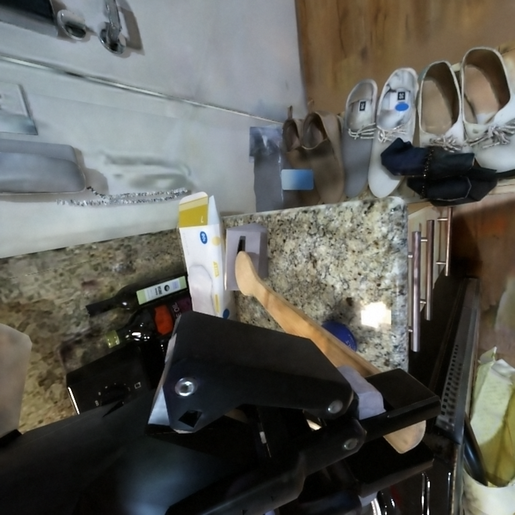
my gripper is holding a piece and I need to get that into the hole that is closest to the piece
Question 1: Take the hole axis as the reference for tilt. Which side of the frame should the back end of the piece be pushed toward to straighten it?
Left

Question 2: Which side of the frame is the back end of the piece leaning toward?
Right

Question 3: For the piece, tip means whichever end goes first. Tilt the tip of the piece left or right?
Right

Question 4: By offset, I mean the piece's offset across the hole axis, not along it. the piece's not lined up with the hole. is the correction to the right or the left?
to the right

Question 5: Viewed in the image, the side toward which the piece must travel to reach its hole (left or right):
Right

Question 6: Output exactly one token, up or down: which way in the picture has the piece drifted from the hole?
down

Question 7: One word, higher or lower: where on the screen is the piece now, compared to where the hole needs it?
lower
